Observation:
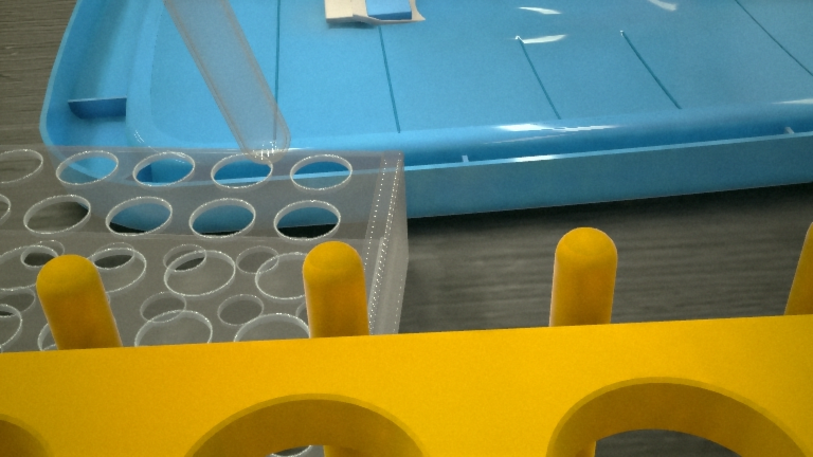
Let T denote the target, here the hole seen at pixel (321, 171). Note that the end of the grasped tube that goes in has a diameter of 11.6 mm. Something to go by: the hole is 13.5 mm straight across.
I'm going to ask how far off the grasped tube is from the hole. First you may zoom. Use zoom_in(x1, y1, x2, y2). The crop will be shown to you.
zoom_in(110, 0, 420, 310)
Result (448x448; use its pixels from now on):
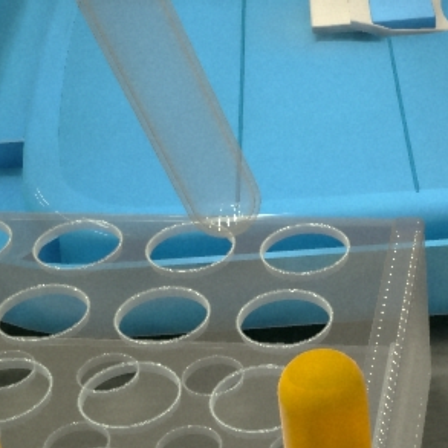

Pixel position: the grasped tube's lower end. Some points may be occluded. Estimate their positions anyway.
(237, 229)

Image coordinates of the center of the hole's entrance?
(304, 247)

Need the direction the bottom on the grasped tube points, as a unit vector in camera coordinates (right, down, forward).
[0.31, 0.74, 0.60]

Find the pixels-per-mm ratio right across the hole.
6.2

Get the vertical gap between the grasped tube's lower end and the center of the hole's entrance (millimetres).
5.9 mm

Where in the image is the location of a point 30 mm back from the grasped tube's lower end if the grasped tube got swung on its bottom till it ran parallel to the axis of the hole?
(211, 54)

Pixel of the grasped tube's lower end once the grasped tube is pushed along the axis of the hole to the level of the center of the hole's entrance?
(242, 260)

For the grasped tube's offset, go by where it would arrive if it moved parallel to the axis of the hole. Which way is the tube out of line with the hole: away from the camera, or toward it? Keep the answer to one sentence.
It is out of line toward the camera.

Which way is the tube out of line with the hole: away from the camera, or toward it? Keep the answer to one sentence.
It is out of line toward the camera.

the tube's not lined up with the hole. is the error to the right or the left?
to the left

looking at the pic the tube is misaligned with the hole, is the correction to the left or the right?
to the right

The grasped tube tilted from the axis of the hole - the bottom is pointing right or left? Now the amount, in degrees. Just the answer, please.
right, 16°

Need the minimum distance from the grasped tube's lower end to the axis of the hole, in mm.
10.3 mm
